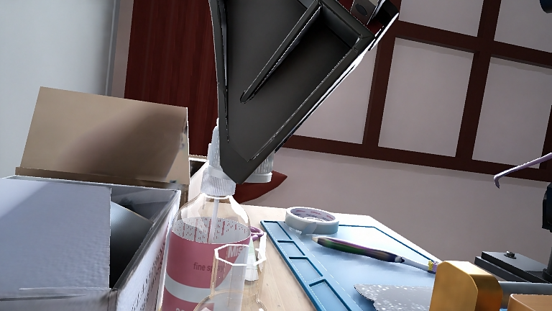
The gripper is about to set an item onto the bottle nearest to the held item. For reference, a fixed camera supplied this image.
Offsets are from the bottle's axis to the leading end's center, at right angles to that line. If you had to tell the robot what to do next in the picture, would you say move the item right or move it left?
I'd say move it right.

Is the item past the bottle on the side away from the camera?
Yes

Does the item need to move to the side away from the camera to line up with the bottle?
No

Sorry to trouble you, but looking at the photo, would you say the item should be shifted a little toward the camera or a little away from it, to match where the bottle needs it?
toward
